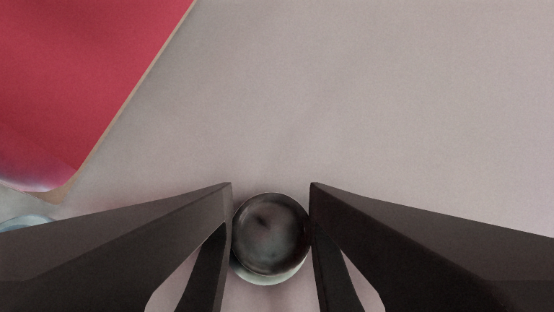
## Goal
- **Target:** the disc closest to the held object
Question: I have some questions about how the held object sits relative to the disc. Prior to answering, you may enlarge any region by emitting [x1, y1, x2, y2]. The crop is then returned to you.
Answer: [190, 120, 360, 290]
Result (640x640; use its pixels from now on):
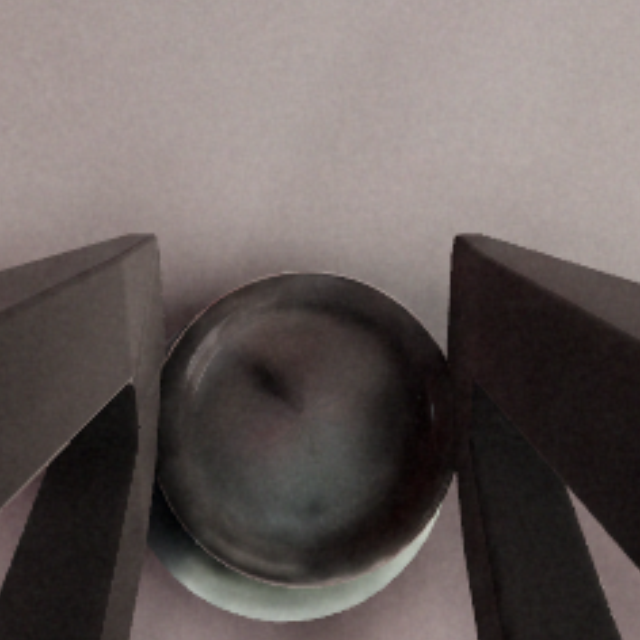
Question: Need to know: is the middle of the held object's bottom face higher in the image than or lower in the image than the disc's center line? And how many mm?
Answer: Higher, 0.8 mm
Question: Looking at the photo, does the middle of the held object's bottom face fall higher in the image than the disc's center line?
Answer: Yes
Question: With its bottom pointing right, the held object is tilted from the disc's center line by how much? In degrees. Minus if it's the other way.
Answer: +1
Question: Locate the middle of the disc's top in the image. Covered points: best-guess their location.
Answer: (286, 440)
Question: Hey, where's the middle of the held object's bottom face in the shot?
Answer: (306, 424)
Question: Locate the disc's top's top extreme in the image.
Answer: (289, 284)
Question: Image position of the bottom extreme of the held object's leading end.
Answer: (304, 588)
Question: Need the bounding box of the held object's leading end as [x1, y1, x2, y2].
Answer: [153, 280, 458, 587]
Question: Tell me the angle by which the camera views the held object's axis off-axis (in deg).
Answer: 13 degrees
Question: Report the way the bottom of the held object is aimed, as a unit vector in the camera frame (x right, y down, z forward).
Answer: [0.00, 0.47, 0.88]
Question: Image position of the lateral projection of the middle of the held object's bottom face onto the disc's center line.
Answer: (285, 432)
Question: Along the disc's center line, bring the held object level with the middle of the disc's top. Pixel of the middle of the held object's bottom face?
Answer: (306, 432)
